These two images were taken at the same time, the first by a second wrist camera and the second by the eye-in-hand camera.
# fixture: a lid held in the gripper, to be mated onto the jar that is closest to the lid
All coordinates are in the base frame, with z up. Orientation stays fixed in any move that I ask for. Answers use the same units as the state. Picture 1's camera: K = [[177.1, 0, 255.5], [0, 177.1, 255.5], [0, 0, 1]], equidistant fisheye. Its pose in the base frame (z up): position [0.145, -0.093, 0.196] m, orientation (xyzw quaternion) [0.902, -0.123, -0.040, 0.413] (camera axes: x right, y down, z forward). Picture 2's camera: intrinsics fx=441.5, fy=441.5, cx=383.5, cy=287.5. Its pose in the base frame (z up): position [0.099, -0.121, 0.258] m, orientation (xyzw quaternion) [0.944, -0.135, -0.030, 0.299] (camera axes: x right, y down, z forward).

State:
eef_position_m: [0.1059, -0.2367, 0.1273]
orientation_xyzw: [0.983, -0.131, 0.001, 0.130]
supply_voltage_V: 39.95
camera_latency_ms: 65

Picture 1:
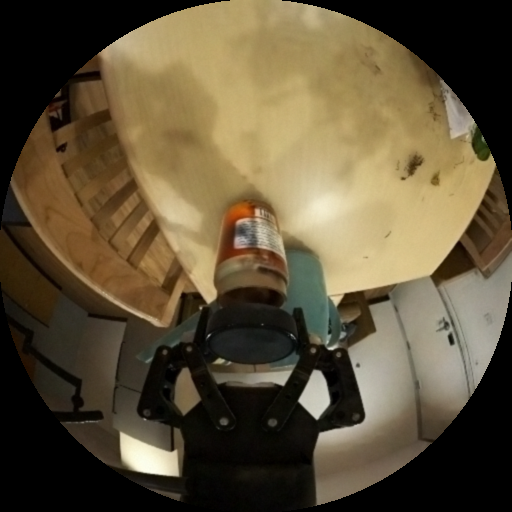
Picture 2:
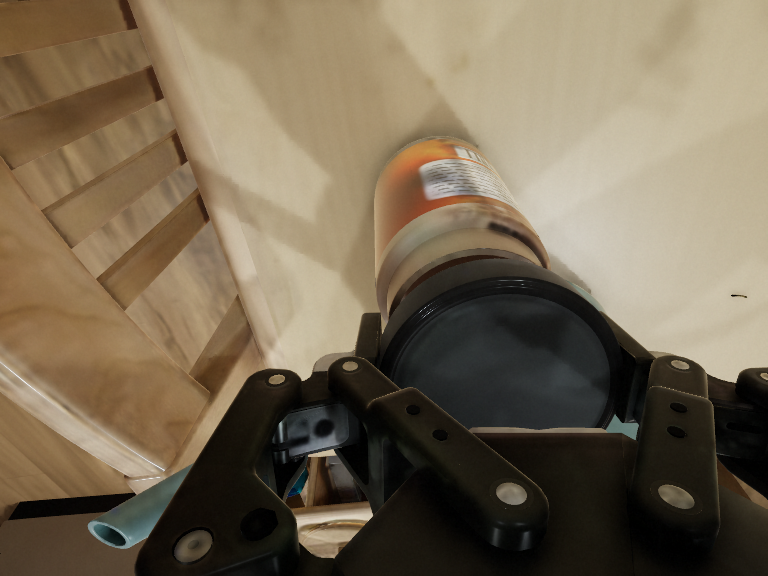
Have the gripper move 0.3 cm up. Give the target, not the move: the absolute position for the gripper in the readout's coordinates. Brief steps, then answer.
Now at [0.1059, -0.2367, 0.1273]
Move by [0.0000, 0.0000, 0.0030]
x: 0.1059 + 0.0000 = 0.1059
y: -0.2367 + 0.0000 = -0.2367
z: 0.1273 + 0.0030 = 0.1303
Final answer: [0.1059, -0.2367, 0.1303]
